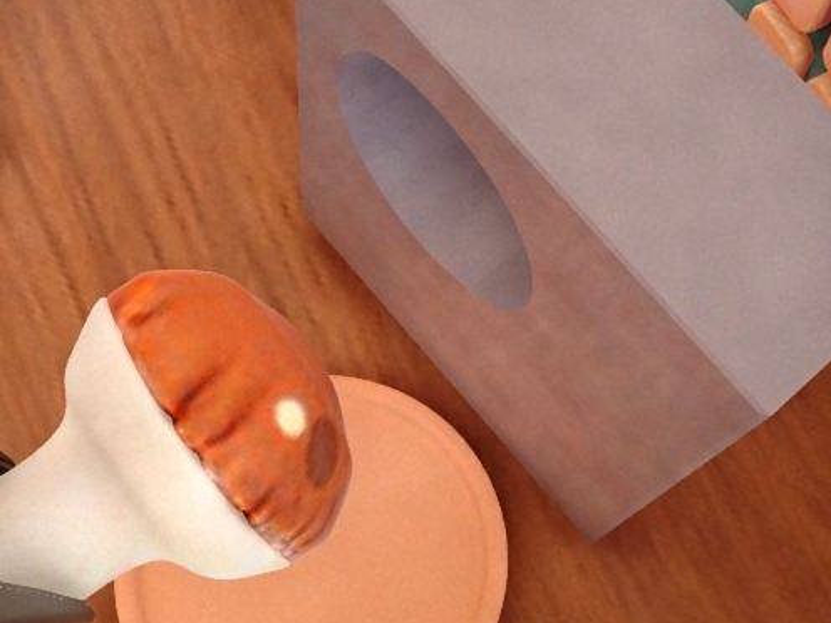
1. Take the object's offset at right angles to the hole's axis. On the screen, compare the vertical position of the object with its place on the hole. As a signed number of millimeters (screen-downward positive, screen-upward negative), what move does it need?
-10.8 mm
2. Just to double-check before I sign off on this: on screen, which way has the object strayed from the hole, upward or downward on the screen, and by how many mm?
Downward, 10.8 mm
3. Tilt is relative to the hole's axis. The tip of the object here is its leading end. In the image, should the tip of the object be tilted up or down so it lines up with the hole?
up
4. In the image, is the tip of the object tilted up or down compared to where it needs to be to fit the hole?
down
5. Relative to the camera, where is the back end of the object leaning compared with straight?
Away from the camera
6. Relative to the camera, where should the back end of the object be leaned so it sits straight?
Toward the camera
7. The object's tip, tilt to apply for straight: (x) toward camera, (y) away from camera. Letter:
y
